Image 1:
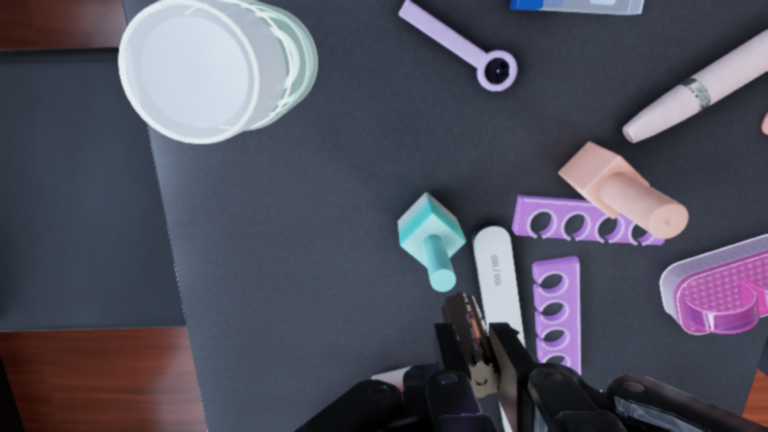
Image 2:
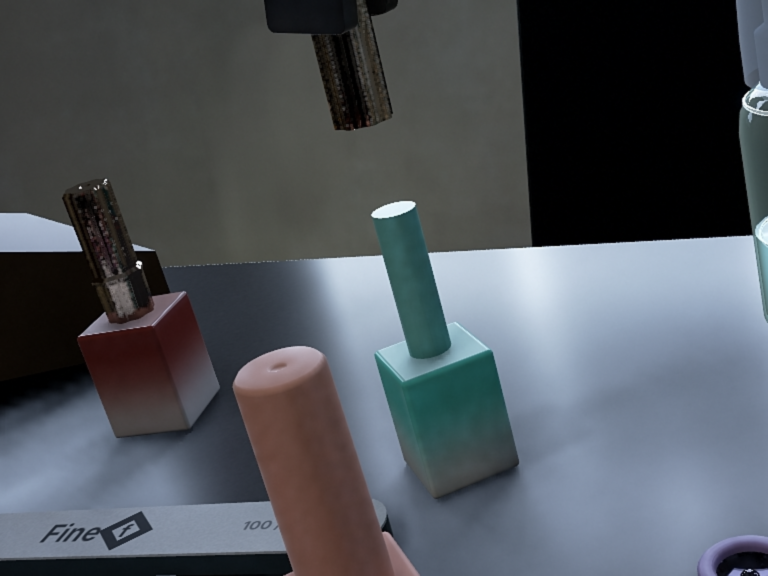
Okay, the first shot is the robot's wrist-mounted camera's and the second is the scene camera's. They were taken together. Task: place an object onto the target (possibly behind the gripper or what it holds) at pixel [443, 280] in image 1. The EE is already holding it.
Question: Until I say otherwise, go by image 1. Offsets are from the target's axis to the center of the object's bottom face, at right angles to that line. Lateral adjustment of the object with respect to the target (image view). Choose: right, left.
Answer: Left
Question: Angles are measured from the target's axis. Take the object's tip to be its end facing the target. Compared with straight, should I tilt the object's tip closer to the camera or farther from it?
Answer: Closer to the camera.
